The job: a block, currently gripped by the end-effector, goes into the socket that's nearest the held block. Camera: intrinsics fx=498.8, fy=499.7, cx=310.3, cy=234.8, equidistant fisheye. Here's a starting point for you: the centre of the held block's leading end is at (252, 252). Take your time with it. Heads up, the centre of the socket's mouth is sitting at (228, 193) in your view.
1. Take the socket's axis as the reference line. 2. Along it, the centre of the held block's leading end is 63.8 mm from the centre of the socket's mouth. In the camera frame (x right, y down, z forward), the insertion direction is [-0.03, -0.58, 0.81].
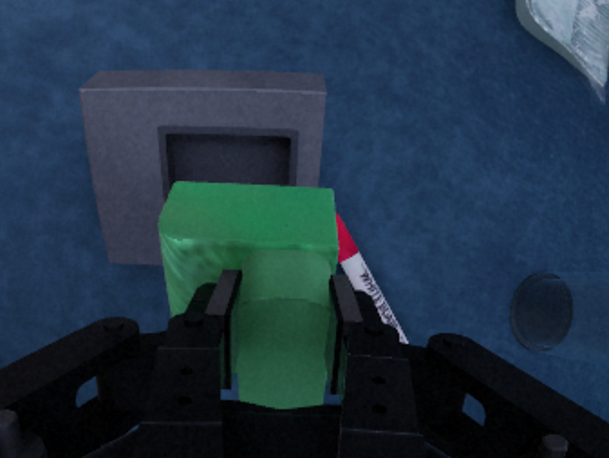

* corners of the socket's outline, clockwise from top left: (164, 133), (291, 136), (285, 247), (175, 243)
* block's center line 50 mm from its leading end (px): (241, 345)
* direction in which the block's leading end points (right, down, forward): [-0.01, -0.58, 0.81]
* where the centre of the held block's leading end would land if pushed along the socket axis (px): (261, 176)
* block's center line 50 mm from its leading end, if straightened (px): (243, 344)

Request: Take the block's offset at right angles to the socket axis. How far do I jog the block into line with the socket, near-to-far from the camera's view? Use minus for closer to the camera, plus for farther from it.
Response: +13.5 mm
